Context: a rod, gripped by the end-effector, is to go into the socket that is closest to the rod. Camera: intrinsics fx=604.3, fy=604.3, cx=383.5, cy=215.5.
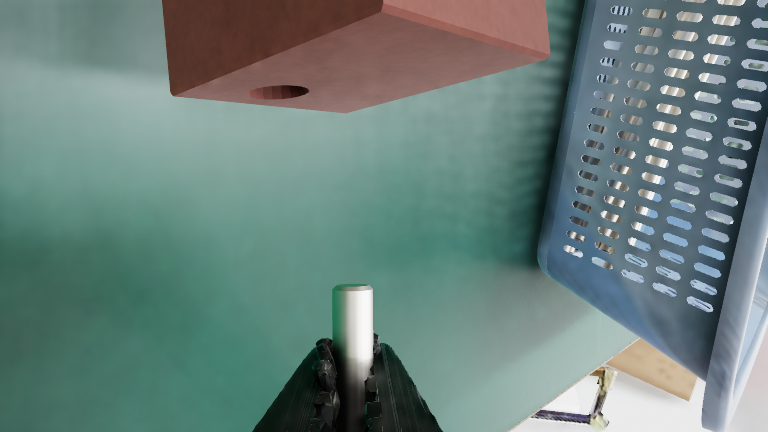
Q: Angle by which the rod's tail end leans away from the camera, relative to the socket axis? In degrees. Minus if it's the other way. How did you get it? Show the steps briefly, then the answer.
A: If it were straight, the rod would be seen about 96° from end-on
It's seen about 95° from end-on
Its tail end leans 96 - 95 = 1° toward the camera, so its leading end points away from the camera
So: -1
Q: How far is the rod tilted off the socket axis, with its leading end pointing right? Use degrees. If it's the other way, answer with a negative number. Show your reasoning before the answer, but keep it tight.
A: Leading end at (352, 285)
20 mm back along its center line: (353, 421)
If it were straight, that would be at (365, 420)
The difference has a component of 11.7 px left
At about 6.8 px/mm, that's 11.7 / 6.8 = 1.7 mm
Its tail end leans asin(1.7 / 20) = 5° that way, so its leading end points right
So: 5
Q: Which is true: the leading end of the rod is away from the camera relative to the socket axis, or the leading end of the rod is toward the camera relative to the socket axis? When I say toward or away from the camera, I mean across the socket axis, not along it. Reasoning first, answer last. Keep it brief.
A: Leading end at (352, 285), socket at (278, 92)
Gap along the axis ≈ 28.9 mm
Pushed straight in, it lands at (334, 91)
Its miss has a component of 2.3 px away from the camera
Scale that way ≈ 1.52 px/mm
Offset = 2.3 / 1.52 = 1.5 mm
So: away
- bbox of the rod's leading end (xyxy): [332, 283, 372, 287]
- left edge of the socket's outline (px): (247, 94)
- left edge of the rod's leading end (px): (332, 285)
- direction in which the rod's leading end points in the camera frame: [-0.01, -1.00, 0.02]
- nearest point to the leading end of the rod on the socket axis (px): (296, 292)
